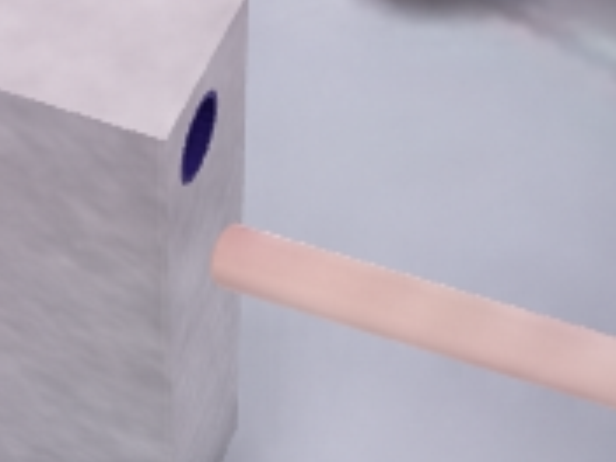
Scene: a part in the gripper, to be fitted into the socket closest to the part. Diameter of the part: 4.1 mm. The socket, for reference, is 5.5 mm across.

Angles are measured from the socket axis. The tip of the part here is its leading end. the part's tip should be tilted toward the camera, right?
yes
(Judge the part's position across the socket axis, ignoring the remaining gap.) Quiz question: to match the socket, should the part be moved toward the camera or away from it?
Away from it
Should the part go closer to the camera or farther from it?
Farther
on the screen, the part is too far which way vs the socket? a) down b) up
a
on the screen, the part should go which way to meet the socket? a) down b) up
b
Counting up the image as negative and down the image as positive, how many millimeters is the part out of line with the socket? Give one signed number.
+6.7 mm
